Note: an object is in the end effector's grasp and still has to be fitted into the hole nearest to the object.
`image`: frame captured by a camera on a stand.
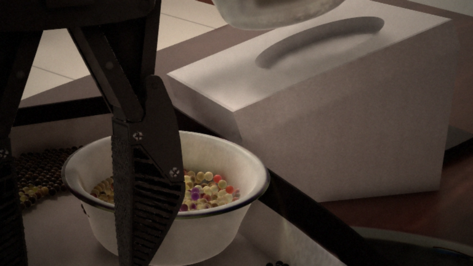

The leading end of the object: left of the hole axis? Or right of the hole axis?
left
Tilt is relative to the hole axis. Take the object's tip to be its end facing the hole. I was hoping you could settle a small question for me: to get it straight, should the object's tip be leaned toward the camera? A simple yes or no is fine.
No
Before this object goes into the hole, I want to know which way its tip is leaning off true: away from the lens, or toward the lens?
Toward the lens
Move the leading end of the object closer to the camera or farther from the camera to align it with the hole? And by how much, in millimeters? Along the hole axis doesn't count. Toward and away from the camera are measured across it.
Unclear from this view: probably between 4.0 mm closer and 8.0 mm farther. A closer look or another angle would help.
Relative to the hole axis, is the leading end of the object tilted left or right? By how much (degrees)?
4 degrees left
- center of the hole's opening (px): (318, 41)
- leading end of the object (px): (291, 18)
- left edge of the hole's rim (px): (254, 63)
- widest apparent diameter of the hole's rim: 136 px
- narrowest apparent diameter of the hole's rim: 33 px
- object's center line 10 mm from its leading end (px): (287, 3)
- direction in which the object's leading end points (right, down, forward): [0.25, 0.93, 0.26]
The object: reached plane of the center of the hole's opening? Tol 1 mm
no
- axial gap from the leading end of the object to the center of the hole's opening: 21.1 mm
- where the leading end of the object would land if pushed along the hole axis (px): (301, 48)
